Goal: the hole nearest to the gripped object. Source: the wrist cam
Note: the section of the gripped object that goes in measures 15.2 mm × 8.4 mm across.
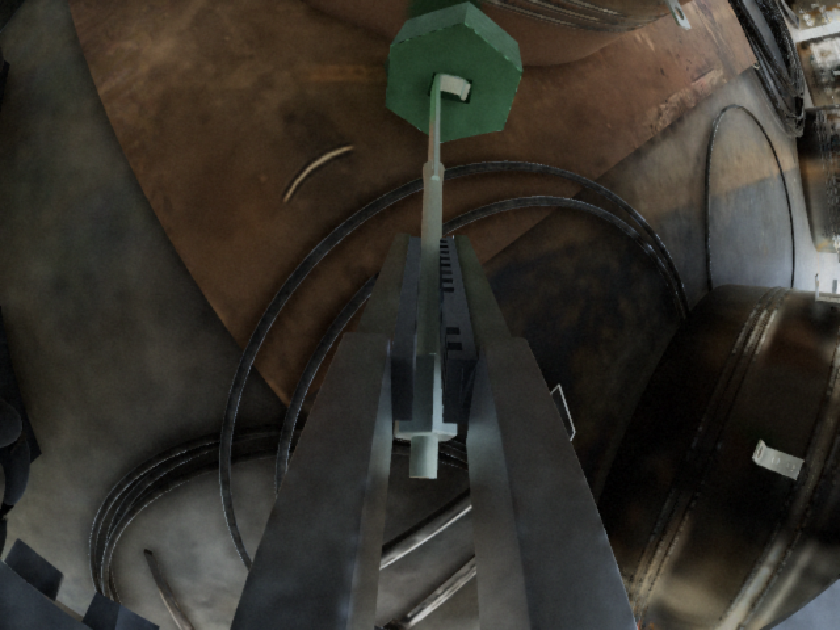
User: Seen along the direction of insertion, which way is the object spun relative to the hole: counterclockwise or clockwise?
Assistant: It's spun clockwise.
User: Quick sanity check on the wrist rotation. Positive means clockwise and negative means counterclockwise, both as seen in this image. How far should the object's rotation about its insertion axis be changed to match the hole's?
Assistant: -4.7°
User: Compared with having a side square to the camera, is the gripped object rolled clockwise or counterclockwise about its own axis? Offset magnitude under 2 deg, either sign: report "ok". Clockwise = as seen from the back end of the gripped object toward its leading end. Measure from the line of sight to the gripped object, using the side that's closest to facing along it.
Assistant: clockwise
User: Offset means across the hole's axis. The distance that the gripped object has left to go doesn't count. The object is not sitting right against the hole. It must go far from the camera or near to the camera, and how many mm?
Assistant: Far from the camera, by 3.5 mm.
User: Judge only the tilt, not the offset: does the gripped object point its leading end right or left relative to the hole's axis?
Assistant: left
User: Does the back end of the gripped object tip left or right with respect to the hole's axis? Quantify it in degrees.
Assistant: 6.1 deg right
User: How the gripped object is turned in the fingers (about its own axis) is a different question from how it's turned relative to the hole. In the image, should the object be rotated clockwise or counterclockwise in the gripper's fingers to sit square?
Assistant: counterclockwise
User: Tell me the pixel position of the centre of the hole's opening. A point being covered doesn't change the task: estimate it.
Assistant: (450, 88)
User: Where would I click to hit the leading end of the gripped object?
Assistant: (450, 82)
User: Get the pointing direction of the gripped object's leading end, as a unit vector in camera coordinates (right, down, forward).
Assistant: [0.04, -0.88, 0.47]
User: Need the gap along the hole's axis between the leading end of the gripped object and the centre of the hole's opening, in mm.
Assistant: 1.4
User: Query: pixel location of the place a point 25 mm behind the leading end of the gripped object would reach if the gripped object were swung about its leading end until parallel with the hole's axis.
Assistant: (444, 110)
